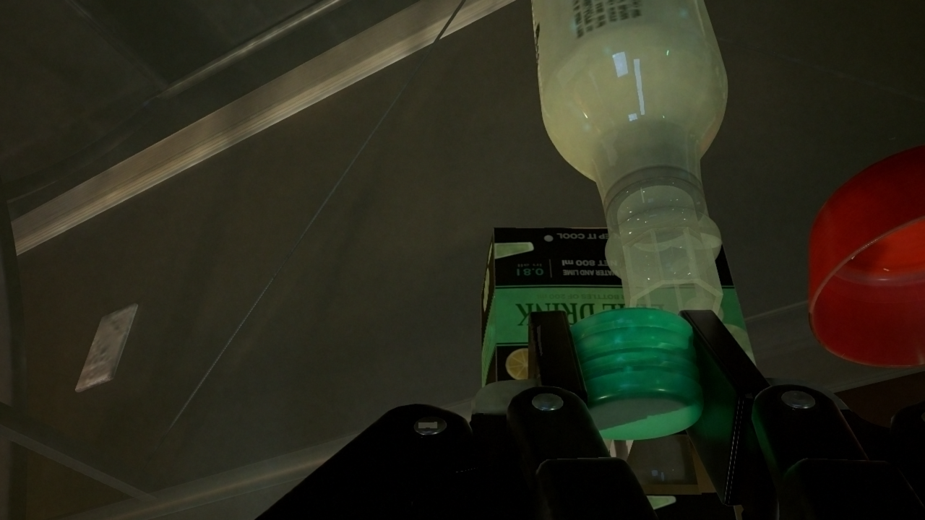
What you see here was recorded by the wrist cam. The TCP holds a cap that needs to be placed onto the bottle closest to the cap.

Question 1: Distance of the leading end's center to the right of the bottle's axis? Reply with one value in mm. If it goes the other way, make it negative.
-10.3

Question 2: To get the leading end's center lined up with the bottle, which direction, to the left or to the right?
Right

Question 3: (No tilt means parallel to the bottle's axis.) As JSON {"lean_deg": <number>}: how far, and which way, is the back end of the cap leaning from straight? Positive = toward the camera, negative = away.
{"lean_deg": -8}

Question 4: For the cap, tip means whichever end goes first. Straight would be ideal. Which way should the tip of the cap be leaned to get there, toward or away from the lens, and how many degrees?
Away from the lens, 8°

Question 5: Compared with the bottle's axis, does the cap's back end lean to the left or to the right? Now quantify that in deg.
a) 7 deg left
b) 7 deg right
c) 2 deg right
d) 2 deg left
d

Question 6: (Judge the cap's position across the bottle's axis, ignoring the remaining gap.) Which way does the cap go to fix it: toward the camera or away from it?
Away from the camera, 8.1 mm.

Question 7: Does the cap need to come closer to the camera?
No.
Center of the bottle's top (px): (674, 307)
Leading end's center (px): (626, 335)
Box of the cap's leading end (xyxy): [561, 304, 693, 362]
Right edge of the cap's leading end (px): (693, 328)
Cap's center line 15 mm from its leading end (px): (634, 407)
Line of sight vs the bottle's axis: 55 deg
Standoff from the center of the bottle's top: 10.7 mm
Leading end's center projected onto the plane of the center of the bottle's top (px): (620, 292)
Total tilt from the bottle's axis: 8 deg
